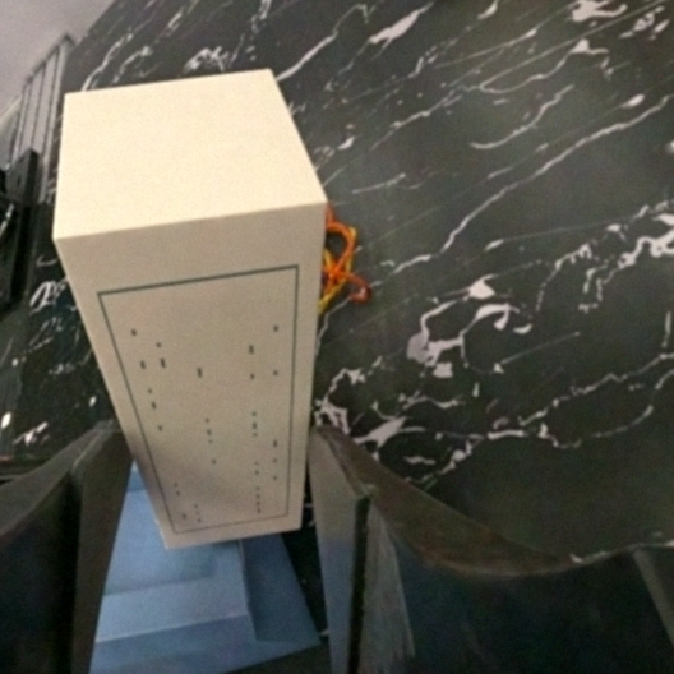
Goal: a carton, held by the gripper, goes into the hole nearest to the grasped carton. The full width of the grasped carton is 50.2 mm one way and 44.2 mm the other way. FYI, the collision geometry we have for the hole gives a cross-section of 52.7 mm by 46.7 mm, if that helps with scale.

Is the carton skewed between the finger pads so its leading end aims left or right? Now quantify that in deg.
right, 1°

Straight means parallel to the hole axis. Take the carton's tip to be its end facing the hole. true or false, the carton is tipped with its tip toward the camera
false

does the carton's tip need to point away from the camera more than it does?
no

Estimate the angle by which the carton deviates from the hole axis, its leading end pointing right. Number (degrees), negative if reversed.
-1
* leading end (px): (223, 473)
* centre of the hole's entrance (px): (144, 523)
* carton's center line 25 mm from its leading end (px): (218, 433)
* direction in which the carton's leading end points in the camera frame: [0.05, 0.62, 0.78]
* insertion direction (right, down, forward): [0.13, 0.75, 0.64]
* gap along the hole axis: 14.1 mm
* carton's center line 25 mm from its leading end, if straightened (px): (212, 422)
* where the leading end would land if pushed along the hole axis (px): (229, 498)
